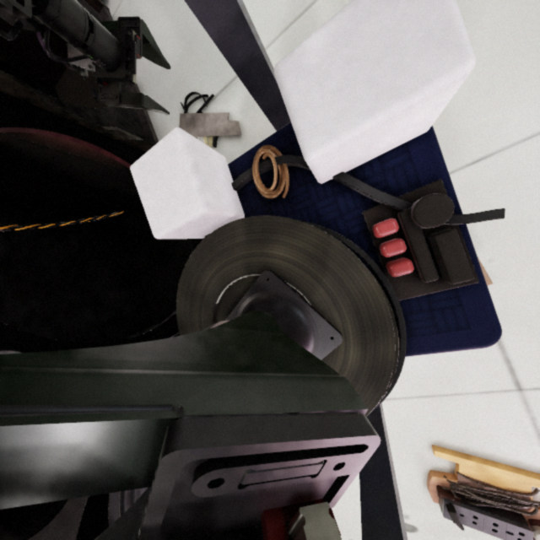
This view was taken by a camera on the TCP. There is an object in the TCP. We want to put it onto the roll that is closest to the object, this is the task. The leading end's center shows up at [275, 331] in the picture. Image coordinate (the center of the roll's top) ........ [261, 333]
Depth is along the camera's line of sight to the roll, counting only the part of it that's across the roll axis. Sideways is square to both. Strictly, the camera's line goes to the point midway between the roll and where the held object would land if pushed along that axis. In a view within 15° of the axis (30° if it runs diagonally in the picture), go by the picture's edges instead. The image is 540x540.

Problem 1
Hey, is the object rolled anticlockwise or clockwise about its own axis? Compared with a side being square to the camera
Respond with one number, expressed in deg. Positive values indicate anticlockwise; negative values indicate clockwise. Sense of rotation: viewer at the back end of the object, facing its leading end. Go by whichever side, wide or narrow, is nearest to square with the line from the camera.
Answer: -6
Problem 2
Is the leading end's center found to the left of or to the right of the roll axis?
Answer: Right
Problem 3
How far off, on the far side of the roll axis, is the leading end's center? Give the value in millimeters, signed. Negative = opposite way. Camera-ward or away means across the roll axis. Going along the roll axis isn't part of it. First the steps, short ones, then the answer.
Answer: Leading end at [275, 331], roll at [261, 333]
Gap along the axis ≈ 1.3 mm
Pushed straight on, it lands at [275, 331]
Its miss has a component of 11.3 px nearer to the camera
Scale that way ≈ 0.85 px/mm
Offset = 11.3 / 0.85 = 13.3 mm
Final answer: -13.3
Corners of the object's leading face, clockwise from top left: [268, 266], [346, 337], [281, 391], [220, 327]
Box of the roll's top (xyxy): [175, 216, 395, 439]
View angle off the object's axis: 34°
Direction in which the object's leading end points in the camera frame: [0.36, -0.17, 0.92]
